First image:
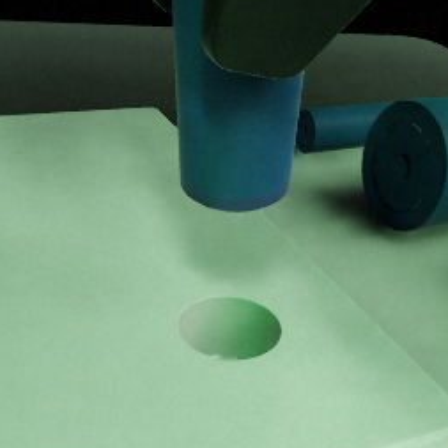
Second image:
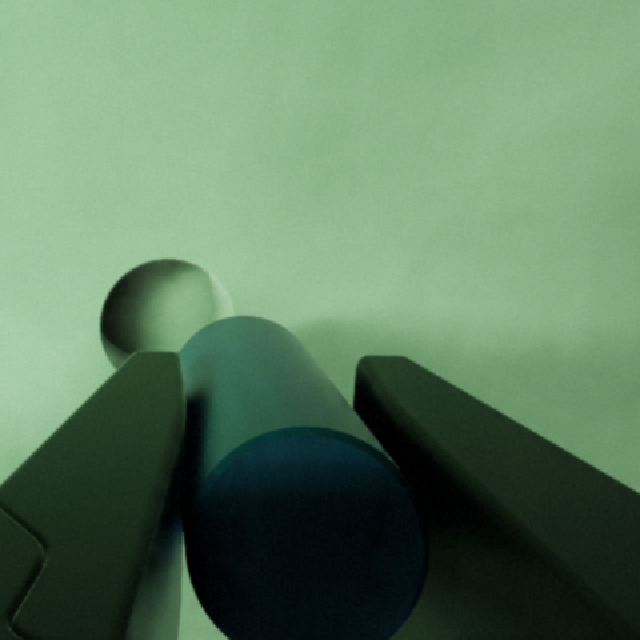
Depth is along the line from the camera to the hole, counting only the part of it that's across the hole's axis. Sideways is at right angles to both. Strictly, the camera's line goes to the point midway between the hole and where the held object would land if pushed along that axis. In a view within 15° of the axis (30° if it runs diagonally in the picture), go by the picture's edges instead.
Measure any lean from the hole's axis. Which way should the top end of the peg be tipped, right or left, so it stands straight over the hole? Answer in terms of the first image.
It should be tipped right.

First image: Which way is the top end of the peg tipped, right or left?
It's tipped left.

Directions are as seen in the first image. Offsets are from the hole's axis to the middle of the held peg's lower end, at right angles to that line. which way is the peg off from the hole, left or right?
left

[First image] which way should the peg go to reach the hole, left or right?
right

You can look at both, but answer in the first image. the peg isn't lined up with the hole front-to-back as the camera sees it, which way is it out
back, away from the camera

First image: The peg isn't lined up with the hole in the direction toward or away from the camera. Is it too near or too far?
Too far

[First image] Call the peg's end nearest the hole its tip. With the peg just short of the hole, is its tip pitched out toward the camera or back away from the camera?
Back away from the camera

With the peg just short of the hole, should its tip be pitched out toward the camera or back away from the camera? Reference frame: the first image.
Out toward the camera
